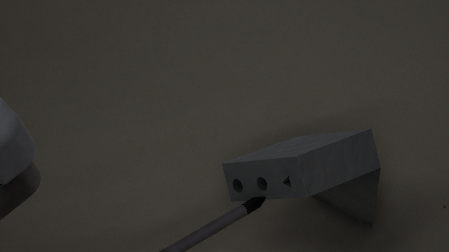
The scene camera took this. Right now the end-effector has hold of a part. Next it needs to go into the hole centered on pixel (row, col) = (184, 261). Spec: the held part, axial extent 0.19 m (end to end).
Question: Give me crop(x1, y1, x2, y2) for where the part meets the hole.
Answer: crop(200, 140, 300, 240)
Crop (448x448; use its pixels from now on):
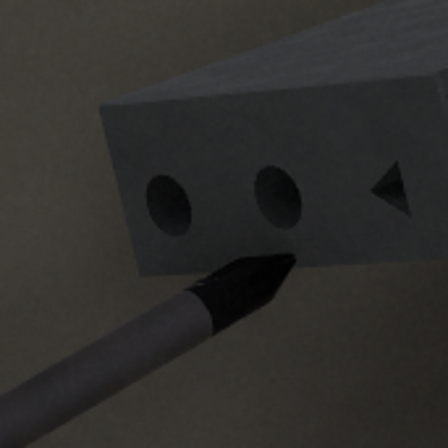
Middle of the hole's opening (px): (278, 197)
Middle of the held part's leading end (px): (292, 257)
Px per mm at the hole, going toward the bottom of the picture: 11.3
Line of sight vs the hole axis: 49°
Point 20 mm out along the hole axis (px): (113, 261)
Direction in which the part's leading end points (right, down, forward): [0.75, -0.39, 0.53]
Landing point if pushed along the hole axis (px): (307, 252)

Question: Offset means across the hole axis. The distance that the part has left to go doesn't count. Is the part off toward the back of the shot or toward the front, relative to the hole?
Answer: Toward the front

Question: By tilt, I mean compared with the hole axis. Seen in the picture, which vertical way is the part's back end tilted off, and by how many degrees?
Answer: Down, 7°

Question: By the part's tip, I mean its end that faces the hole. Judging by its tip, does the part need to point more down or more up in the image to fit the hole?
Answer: down

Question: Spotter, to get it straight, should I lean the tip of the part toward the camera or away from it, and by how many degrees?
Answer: Away from the camera, 8°

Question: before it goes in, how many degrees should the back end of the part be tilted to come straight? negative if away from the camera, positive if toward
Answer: +8°
